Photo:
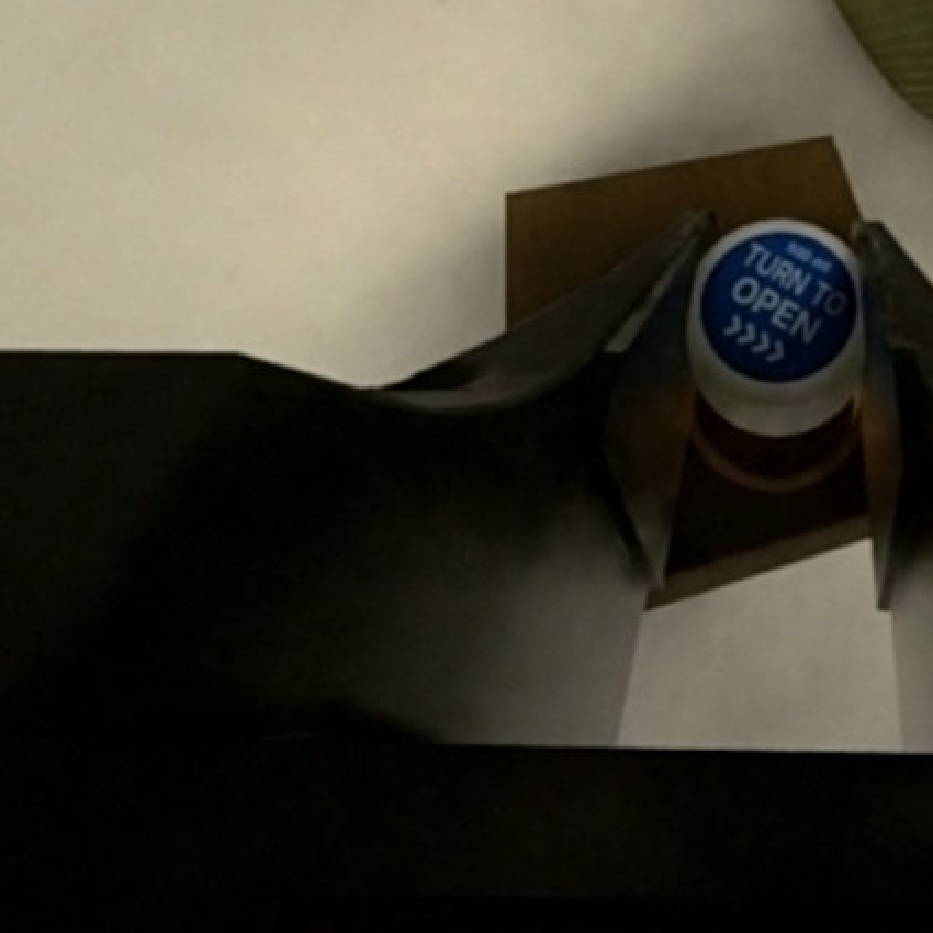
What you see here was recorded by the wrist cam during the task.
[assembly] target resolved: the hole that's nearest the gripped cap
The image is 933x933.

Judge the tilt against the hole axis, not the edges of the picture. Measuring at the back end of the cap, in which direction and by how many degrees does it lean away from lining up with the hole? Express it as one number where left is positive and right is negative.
+3°
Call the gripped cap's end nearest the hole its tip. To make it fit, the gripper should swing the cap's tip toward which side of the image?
Left
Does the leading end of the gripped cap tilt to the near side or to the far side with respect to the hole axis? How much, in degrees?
Far side, 1°
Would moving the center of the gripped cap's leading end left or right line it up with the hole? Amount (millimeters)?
Right, 0.6 mm
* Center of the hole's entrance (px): (777,383)
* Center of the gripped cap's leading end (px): (779,339)
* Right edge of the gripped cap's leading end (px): (868,348)
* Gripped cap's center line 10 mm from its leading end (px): (779,314)
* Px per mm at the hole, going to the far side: 5.4
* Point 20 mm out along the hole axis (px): (782,341)
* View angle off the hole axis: 19°
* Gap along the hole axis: 22.2 mm
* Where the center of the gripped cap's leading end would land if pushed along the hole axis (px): (773,385)
